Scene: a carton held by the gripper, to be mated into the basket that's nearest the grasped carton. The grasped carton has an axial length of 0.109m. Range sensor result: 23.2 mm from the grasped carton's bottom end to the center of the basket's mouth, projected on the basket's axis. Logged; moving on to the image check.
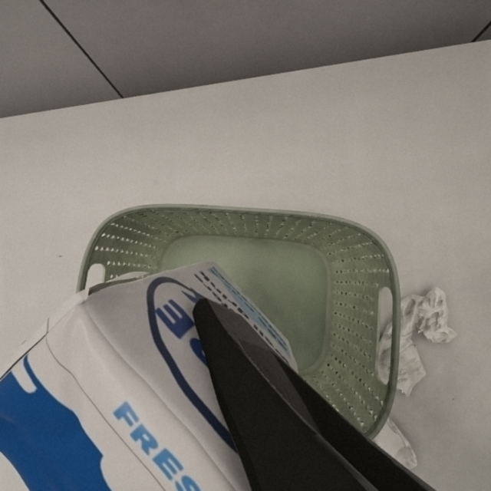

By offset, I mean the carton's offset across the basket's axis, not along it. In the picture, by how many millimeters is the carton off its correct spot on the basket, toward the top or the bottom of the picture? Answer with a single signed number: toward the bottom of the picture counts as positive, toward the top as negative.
-6.9 mm
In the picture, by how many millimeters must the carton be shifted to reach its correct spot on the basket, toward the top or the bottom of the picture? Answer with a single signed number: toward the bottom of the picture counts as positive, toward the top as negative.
+6.9 mm
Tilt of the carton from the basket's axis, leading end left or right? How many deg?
Right, 1.5°
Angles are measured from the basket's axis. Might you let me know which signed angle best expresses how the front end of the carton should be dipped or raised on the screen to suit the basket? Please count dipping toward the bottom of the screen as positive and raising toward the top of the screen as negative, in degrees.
+3.8°
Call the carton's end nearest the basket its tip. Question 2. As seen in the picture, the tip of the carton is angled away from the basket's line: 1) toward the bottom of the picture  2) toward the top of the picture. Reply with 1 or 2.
2
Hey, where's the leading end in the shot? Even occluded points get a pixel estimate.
[228, 321]
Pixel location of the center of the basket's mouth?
[229, 323]
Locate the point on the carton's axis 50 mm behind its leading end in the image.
[207, 358]
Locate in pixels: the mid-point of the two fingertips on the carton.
[167, 378]
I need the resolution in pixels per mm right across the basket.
1.5
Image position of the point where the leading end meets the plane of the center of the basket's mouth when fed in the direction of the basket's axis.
[233, 313]
